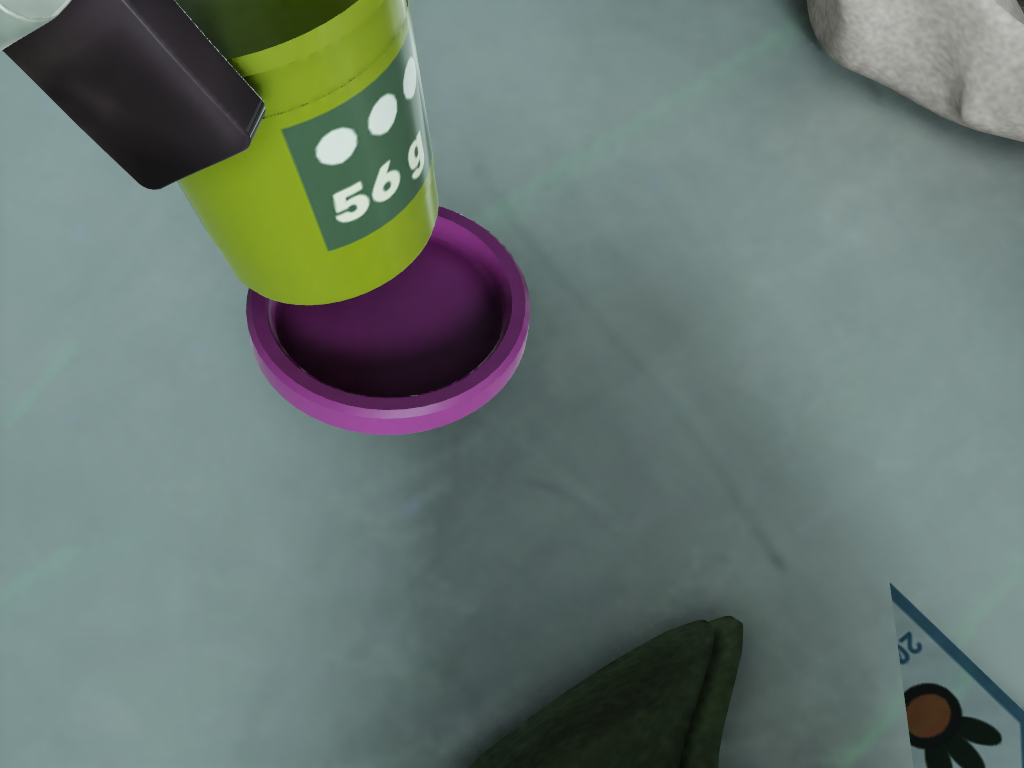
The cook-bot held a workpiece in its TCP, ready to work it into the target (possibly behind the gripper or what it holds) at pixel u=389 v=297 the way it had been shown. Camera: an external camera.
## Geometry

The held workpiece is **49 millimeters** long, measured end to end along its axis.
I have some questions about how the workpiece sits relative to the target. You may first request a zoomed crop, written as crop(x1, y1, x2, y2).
crop(10, 0, 560, 550)
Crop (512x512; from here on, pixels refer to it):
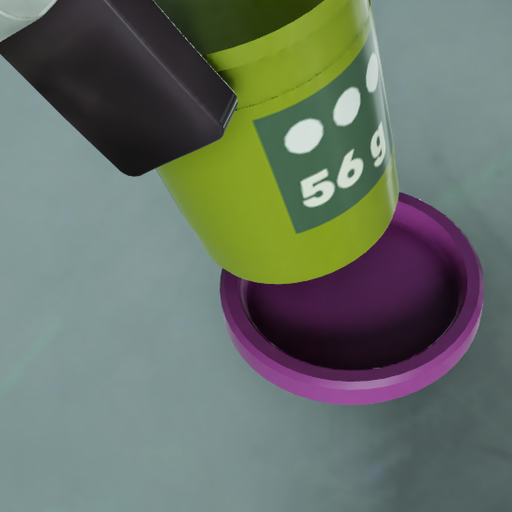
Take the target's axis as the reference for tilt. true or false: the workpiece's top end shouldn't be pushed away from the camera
true
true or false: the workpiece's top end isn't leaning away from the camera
false
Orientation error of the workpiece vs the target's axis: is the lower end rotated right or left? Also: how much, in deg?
Right, 13 degrees
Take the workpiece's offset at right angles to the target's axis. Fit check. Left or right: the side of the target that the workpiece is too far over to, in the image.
Left
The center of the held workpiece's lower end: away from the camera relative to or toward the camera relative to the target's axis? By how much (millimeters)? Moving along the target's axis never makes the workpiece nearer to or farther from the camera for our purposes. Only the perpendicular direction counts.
Away, 6 mm
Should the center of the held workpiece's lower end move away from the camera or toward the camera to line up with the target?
Toward
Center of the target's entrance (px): (353,276)
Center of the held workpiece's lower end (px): (301,211)
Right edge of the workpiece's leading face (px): (400,191)
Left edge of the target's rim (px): (239,280)
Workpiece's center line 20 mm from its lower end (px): (267,126)
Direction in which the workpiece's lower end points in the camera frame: [0.16, 0.62, 0.77]
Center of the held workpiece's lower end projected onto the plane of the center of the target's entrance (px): (304,255)
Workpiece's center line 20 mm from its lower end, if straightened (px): (295,130)
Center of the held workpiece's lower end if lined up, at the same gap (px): (352,233)
